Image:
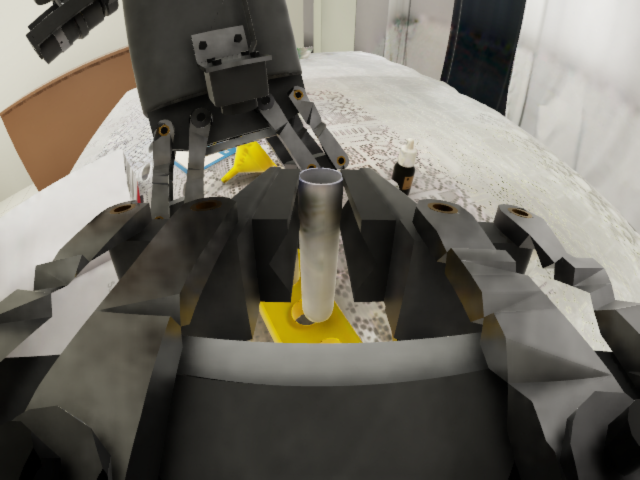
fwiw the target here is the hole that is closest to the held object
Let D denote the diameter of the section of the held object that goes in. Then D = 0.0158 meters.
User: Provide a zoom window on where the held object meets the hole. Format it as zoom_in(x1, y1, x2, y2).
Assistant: zoom_in(240, 210, 410, 380)
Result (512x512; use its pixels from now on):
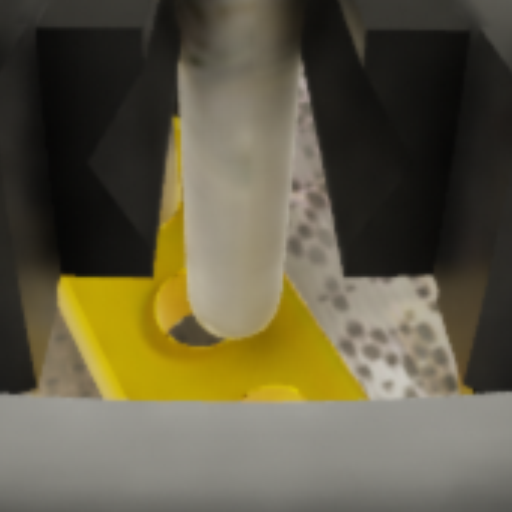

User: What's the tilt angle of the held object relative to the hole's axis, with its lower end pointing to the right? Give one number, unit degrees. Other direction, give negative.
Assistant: -1

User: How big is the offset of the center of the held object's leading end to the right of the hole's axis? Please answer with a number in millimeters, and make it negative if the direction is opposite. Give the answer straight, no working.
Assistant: +5.8

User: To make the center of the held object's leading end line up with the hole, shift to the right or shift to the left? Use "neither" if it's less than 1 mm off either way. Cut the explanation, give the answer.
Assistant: left

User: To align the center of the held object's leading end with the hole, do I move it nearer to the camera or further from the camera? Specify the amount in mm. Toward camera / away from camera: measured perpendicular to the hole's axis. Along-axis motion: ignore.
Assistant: further, 4.3 mm

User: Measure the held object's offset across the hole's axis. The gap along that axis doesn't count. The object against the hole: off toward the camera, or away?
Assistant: toward the camera

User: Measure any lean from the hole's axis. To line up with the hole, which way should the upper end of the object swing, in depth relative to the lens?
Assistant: Toward the lens

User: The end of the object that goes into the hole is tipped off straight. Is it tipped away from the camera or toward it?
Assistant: toward
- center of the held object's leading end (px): [234, 314]
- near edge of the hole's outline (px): [201, 346]
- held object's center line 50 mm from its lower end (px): [239, 75]
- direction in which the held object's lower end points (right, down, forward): [-0.02, 0.82, 0.58]
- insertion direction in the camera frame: [-0.01, 0.67, 0.74]
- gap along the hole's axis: 4.9 mm
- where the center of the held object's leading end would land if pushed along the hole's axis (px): [233, 326]
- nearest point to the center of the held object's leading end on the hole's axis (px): [199, 293]
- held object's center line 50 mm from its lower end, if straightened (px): [234, 132]
